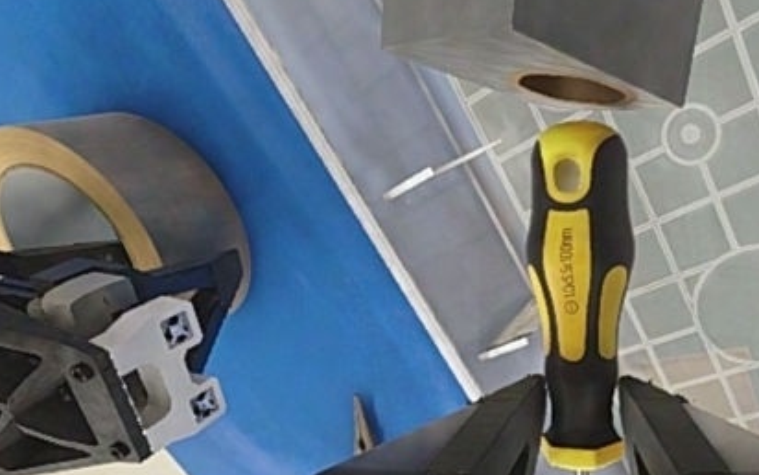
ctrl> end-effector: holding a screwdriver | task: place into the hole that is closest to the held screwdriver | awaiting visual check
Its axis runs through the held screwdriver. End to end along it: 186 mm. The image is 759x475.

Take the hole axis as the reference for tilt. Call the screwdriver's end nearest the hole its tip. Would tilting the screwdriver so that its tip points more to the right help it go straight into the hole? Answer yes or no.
yes
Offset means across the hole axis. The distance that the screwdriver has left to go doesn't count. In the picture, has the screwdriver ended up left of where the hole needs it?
No
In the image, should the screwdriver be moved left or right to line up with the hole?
Left
